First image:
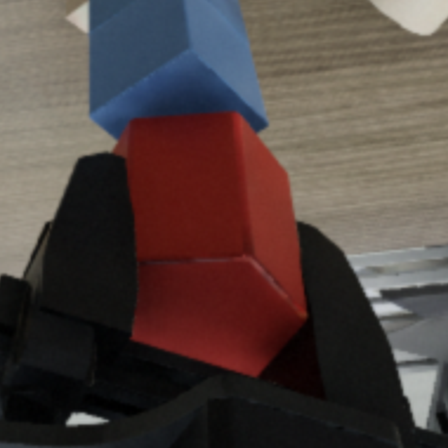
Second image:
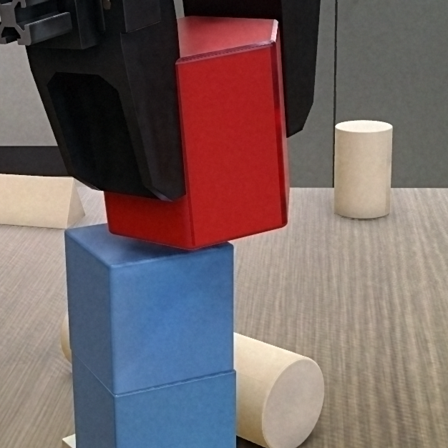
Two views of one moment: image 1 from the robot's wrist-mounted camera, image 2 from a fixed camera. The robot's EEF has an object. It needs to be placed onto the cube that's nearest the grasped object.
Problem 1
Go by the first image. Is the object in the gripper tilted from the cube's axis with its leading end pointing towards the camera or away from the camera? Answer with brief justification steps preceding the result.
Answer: If it were straight, the object would be seen about 47° from end-on
It's seen about 44° from end-on
Its tail end leans 47 - 44 = 3° towards the camera, so its leading end points away from the camera
Answer: away
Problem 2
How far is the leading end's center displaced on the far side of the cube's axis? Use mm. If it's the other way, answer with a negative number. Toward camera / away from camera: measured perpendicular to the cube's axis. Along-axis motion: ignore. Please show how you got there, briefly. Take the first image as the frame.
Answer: The first image: leading end at (190, 179), cube at (180, 122)
The second image: leading end at (201, 212), cube at (146, 235)
Let g be the gap along the axis, d the offset away from the first image's camera, and s the offset to the right in the first image
s ≈ 0.7 mm
In the first image it looks 13.1 mm out along the axis: 0.68 g + 0.73 d = 13.1
In the second image it looks 4.9 mm out along the axis: 0.95 g - 0.05 d + 0.3 s = 4.9
Solving: g = 5.6 mm, d = 12.7 mm
Answer: 12.7
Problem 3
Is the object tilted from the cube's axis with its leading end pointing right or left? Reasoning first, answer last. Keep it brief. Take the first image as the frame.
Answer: Leading end at (190, 179)
30 mm back along its center line: (192, 284)
If it were straight, that would be at (205, 289)
The difference has a component of 12.7 px left
At about 5.01 px/mm, that's 12.7 / 5.01 = 2.5 mm
Its tail end leans asin(2.5 / 30) = 5° that way, so its leading end points right
Answer: right
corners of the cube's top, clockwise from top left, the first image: (85, 118), (191, 47), (272, 127), (170, 187)
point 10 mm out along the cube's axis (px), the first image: (184, 154)
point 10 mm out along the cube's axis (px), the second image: (145, 193)
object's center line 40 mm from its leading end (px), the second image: (185, 37)
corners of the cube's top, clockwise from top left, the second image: (61, 228), (179, 210), (236, 242), (108, 264)
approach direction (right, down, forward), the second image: [0.03, 0.95, 0.30]
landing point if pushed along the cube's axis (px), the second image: (202, 235)
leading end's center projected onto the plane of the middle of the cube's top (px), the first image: (188, 161)
